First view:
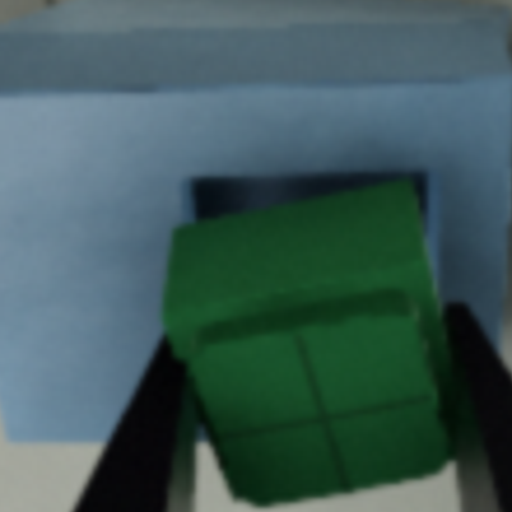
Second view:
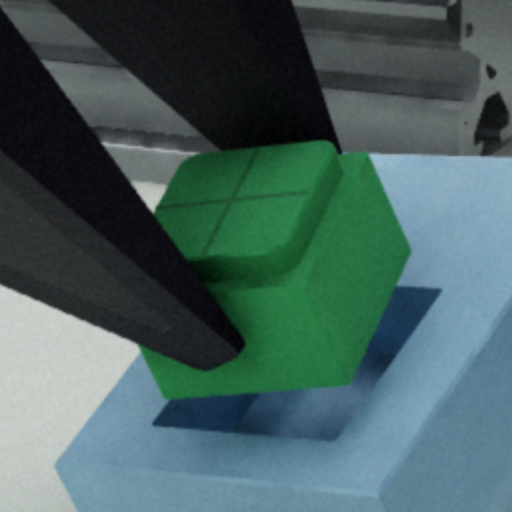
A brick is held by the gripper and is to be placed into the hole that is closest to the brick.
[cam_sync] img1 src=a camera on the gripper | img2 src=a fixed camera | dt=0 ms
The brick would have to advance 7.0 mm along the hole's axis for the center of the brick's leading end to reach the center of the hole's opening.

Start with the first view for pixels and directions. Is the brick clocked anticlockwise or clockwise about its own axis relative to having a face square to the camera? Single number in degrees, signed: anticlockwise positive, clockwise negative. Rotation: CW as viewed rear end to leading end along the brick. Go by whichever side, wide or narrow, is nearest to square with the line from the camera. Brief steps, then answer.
Across its leading end, its midline runs from (204, 323) to (434, 277)
Square to the camera, that would run from (200, 305) to (435, 295)
So it's rolled about 11° anticlockwise
Answer: 11
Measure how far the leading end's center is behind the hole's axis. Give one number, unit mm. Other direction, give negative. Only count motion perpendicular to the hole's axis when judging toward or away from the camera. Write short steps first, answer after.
The first view: leading end at (318, 301), hole at (314, 282)
The second view: leading end at (288, 324), hole at (296, 357)
Let g be the gap along the axis, d the offset away from the first view's camera, and s the offset to the right in the first view
s ≈ 0.4 mm
In the first view it looks 2.6 mm out along the axis: 0.57 g + 0.82 d = 2.6
In the second view it looks 5.0 mm out along the axis: 0.83 g + 0.39 d - 0.39 s = 5.0
Solving: g = 7.0 mm, d = -1.7 mm
Answer: -1.7
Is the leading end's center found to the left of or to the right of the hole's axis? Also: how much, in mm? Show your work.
Leading end at (318, 301), hole at (314, 282)
Gap along the axis ≈ 7.0 mm
Pushed straight in, it lands at (316, 272)
Its miss has a component of 2.8 px to the right
Scale that way ≈ 7.19 px/mm
Offset = 2.8 / 7.19 = 0.4 mm
Answer: 0.4 mm right
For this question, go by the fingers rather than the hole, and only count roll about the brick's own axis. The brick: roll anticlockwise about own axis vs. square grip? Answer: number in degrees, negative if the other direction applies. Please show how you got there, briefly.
Across its leading end, its midline runs from (204, 323) to (434, 277)
Square in the fingers, that would run from (200, 302) to (435, 298)
So it's rolled about 13° anticlockwise
Answer: 13
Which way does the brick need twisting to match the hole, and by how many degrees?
Clockwise, 11°
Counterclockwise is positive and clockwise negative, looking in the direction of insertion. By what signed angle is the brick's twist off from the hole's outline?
+11°
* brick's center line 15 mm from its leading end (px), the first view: (322, 371)
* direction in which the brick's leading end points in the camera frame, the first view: [-0.10, -0.39, 0.92]
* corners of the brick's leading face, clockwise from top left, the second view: (230, 266), (413, 249), (349, 386), (162, 400)
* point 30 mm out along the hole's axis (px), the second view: (224, 204)
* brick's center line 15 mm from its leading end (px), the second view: (252, 247)
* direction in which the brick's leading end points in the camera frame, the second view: [0.38, 0.76, 0.52]
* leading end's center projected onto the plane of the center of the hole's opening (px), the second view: (304, 359)
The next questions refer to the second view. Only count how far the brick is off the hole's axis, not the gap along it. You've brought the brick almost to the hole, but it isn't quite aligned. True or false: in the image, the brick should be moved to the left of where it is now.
True
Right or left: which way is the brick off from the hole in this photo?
It's off to the right.
